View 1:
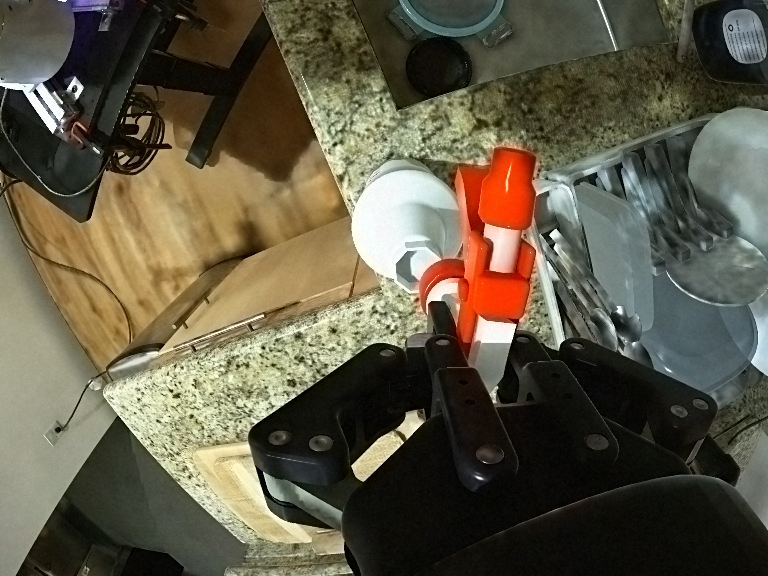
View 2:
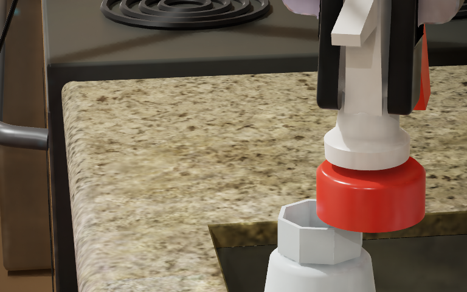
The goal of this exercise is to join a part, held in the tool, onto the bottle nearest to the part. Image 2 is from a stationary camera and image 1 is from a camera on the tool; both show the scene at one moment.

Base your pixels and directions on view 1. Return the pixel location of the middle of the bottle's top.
[417, 270]

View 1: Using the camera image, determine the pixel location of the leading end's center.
[449, 287]

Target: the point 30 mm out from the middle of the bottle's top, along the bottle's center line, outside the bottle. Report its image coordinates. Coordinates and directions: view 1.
[422, 294]

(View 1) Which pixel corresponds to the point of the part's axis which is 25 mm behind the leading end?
[456, 310]

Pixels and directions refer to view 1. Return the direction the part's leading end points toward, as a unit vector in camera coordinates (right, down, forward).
[0.01, -0.42, 0.91]

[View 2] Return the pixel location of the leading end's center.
[370, 211]

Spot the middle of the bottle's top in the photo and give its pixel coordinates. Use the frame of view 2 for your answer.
[320, 214]

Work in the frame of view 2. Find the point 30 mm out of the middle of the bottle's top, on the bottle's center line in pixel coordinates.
[321, 122]

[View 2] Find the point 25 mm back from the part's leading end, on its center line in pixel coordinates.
[371, 134]

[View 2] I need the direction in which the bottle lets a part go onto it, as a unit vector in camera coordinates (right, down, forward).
[0.01, 0.95, 0.32]

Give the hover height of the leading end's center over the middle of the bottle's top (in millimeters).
5.1

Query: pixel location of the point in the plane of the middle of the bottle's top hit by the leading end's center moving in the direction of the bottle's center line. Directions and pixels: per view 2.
[370, 227]

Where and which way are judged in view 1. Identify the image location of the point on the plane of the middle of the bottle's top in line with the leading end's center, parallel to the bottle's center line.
[448, 283]

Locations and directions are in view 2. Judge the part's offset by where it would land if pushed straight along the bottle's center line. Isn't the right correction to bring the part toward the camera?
No

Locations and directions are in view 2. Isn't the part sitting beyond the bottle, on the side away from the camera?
No

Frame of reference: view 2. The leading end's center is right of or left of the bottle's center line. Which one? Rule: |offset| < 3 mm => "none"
Right

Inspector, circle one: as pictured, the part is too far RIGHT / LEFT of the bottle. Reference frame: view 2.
Right

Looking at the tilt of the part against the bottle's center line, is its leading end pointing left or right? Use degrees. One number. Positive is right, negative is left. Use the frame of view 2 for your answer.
+1
